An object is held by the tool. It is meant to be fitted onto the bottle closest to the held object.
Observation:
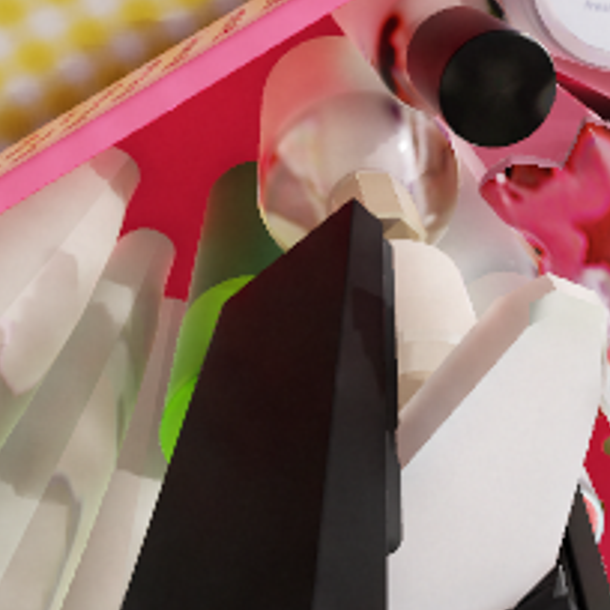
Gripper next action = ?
Swing the object's back end 4.3° right and 3.2° closer to the camera, pivoting on its leading end. Shift the object 10.0 mm farther from the camera. Then guide it straight on.
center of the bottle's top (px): (384,249)
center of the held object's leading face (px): (395,298)
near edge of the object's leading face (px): (378,242)
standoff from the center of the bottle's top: 33.1 mm
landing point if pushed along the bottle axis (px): (370,211)
